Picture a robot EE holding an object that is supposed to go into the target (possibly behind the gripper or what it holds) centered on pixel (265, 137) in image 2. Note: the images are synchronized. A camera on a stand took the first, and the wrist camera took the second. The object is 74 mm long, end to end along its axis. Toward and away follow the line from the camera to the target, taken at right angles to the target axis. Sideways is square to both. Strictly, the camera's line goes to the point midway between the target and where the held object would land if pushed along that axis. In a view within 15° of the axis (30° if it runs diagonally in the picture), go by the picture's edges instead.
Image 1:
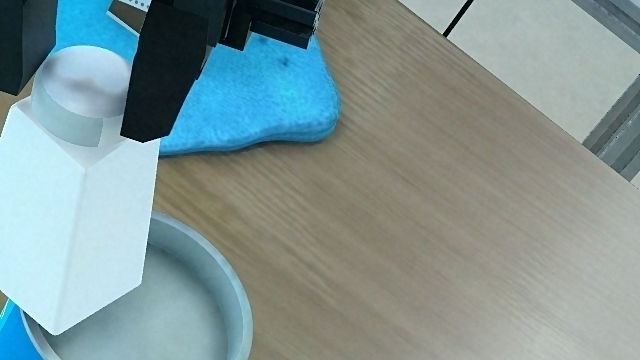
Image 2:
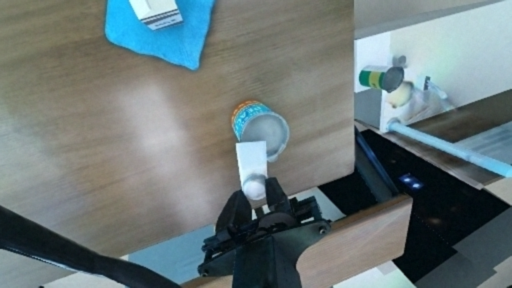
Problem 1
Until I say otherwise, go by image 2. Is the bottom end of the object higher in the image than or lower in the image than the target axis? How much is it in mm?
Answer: Lower, 18 mm

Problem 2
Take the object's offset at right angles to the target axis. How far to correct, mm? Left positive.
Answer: -20 mm

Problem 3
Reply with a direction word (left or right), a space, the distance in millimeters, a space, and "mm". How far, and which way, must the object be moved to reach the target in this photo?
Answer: right 20 mm

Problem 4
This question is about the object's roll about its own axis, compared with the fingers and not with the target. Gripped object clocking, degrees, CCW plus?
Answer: -25°

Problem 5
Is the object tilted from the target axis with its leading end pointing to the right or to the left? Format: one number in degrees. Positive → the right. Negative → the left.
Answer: 9

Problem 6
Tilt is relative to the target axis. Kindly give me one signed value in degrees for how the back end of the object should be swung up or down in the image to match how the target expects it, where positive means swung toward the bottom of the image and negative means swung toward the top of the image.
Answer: -2°

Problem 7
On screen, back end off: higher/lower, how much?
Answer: Lower, 2°
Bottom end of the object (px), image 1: [50, 269]
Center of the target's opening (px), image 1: [138, 305]
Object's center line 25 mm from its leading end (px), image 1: [65, 207]
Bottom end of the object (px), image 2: [251, 153]
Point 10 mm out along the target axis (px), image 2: [267, 140]
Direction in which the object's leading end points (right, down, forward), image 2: [-0.09, -0.44, 0.90]
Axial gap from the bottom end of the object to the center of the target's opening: 5 mm
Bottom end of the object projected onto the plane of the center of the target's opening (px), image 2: [250, 151]
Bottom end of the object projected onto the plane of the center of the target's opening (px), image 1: [44, 279]

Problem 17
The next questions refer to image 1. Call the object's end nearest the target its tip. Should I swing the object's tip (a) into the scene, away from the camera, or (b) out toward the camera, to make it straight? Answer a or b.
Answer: a

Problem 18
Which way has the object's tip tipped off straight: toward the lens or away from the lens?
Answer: Toward the lens, by 2°.

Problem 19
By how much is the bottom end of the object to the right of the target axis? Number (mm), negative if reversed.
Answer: -25

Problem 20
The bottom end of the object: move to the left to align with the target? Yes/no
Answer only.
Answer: No
